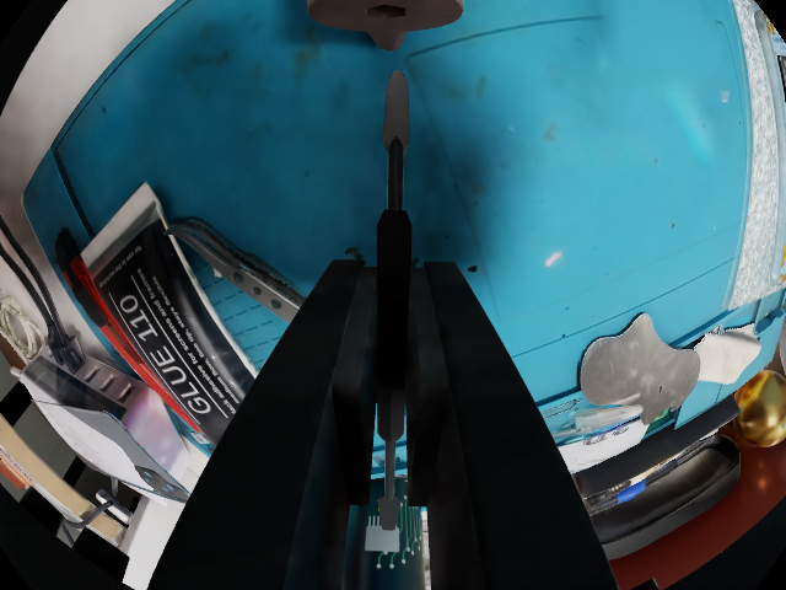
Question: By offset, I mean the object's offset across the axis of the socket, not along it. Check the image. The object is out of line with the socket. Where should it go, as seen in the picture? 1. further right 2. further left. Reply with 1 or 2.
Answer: 2
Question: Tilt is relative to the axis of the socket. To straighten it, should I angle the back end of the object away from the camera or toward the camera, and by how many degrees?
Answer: Away from the camera, 11 degrees
